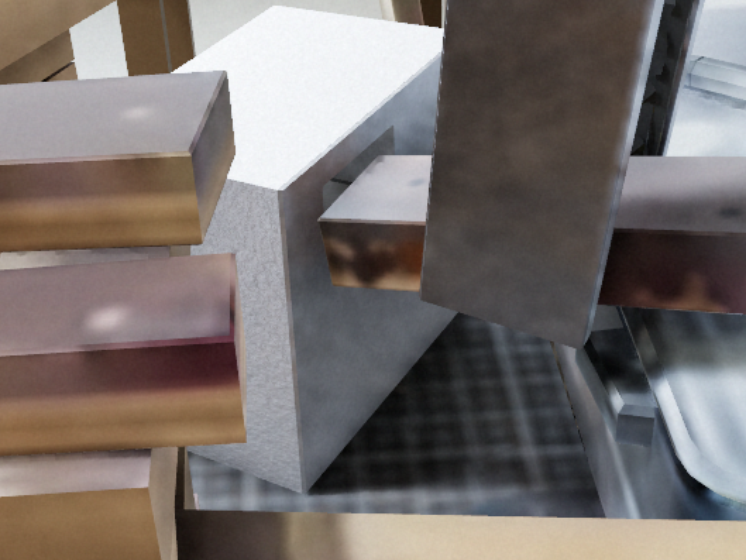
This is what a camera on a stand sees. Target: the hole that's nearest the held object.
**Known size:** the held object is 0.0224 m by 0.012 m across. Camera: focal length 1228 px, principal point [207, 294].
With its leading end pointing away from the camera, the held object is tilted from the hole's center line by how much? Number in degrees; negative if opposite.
2
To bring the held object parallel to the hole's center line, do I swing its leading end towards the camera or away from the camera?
Towards
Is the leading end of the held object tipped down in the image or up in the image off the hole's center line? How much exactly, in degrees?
10° down
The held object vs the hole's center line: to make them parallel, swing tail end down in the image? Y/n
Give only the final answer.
Yes
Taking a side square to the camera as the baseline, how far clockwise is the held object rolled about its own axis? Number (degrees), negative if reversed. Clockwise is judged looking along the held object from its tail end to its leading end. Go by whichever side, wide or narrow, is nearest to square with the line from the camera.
-29
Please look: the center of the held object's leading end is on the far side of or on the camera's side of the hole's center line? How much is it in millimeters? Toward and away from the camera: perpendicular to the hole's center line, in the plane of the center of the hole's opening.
5.9 mm to the camera's side
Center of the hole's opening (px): [360, 190]
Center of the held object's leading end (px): [354, 219]
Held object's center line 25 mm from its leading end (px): [507, 224]
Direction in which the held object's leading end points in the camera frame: [-0.83, -0.07, 0.55]
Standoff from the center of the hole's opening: 3.0 mm
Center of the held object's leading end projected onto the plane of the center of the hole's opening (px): [338, 215]
